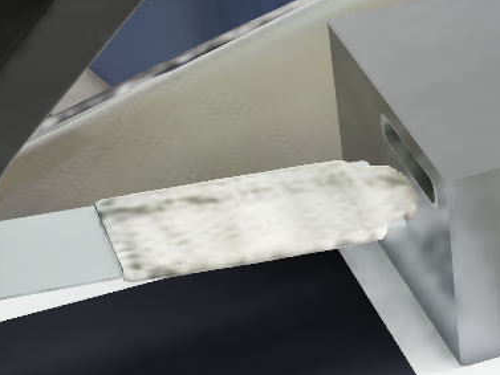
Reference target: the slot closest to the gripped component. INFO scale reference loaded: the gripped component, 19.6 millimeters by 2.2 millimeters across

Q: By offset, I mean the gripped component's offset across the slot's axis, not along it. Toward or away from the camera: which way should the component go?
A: Away from the camera
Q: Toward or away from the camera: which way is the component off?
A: Toward the camera
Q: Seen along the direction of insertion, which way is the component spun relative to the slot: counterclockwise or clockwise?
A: It's spun clockwise.
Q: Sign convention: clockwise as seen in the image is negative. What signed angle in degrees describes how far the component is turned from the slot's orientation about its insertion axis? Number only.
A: -3
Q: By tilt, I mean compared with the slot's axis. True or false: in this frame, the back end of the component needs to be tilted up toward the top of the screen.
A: False
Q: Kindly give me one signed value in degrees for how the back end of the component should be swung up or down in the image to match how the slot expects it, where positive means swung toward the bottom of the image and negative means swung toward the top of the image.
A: +5°
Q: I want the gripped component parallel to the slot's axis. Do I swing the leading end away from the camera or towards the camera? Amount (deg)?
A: 4° towards
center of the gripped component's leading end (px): [411, 190]
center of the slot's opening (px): [408, 159]
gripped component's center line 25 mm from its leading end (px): [242, 219]
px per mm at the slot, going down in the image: 6.9
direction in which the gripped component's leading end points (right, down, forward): [0.94, -0.16, 0.29]
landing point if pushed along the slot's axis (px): [428, 185]
